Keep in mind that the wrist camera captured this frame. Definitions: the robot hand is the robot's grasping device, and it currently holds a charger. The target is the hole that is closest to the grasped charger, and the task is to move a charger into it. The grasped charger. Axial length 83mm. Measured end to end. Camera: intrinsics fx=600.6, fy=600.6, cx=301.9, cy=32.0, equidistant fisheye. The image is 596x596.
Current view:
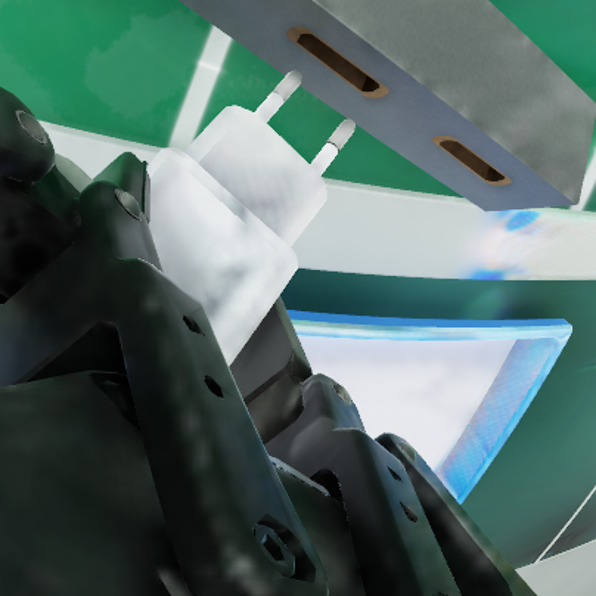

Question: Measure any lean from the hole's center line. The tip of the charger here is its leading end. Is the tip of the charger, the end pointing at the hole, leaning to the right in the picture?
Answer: Yes
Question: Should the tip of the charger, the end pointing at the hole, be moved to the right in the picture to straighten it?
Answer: No
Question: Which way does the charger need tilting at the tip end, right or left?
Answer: Left
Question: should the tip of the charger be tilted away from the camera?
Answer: no
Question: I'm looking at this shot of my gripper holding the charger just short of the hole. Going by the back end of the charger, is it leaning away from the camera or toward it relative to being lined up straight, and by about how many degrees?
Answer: Toward the camera, 6°
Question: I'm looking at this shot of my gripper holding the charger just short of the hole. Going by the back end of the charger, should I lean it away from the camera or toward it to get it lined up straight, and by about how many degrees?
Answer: Away from the camera, 6°
